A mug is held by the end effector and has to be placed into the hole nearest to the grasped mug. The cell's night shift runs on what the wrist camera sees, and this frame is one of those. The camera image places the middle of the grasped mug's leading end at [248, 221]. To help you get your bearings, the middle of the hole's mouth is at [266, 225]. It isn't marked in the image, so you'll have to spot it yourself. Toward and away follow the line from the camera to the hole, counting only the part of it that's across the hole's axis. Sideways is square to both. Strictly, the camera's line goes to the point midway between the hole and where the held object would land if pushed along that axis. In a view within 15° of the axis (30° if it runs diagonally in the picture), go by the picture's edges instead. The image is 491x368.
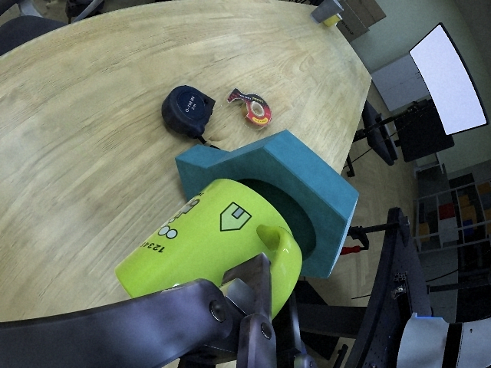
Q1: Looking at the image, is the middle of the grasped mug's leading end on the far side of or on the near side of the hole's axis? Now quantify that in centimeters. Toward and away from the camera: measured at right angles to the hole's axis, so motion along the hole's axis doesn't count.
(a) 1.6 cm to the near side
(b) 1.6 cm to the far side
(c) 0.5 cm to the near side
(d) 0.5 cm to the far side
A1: c

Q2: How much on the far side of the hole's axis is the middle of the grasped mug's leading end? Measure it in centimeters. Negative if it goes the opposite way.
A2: -0.5

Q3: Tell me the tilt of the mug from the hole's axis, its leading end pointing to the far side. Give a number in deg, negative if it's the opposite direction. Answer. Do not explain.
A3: -7.6

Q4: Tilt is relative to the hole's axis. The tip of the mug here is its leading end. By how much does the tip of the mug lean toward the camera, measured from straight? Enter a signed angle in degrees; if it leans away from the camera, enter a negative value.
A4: 7.6°

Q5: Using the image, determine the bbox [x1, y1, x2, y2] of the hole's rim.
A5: [224, 178, 315, 262]

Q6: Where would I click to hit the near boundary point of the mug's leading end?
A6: [266, 198]

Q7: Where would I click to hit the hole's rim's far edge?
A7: [247, 243]

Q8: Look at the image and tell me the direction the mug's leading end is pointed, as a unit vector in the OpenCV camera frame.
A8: [0.62, -0.59, 0.52]

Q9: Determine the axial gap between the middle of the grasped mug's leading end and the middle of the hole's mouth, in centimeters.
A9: 1.2 cm

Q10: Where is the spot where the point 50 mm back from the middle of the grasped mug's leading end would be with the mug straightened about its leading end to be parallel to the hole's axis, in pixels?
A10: [205, 266]
